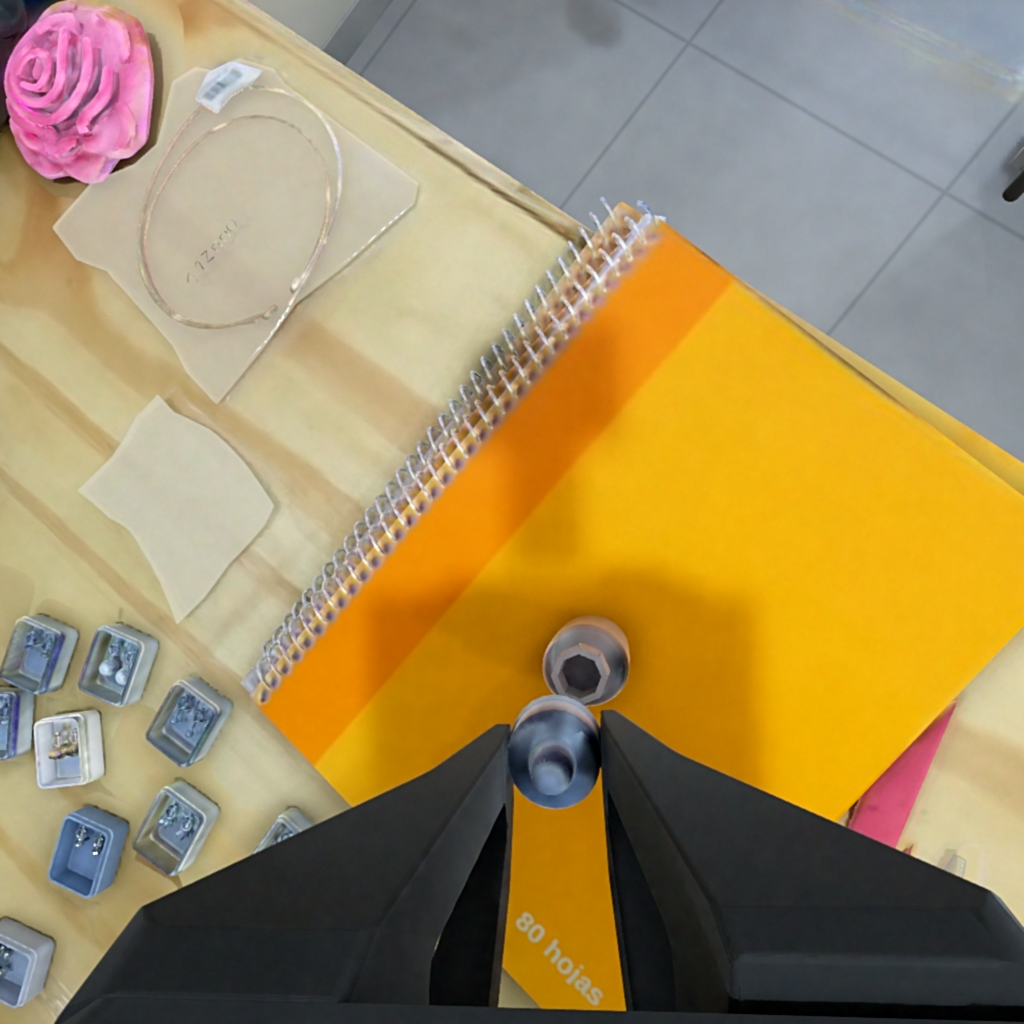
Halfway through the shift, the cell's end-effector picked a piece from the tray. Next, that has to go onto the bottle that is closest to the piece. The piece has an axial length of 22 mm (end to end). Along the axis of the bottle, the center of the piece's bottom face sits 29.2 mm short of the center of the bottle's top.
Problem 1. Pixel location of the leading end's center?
x=557, y=742
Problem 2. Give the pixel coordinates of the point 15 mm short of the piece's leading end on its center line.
x=554, y=763
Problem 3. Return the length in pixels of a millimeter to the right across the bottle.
4.4
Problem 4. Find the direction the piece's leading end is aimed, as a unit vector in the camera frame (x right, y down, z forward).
[0.10, 0.13, 0.99]
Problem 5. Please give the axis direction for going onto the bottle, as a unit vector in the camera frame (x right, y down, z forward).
[0.20, 0.08, 0.98]
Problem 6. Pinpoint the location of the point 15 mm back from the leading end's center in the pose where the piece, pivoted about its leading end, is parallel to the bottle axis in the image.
x=544, y=768
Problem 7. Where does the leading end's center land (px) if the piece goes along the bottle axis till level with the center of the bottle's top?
x=574, y=707
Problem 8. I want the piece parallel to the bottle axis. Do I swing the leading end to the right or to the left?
Right
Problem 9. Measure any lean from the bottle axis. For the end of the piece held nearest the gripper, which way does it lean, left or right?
right
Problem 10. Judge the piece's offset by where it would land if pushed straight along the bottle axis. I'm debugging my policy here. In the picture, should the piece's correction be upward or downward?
Upward
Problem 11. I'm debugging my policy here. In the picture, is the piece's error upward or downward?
Downward
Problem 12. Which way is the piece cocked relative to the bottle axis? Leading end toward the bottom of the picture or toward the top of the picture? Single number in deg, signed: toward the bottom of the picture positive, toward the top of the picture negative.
3
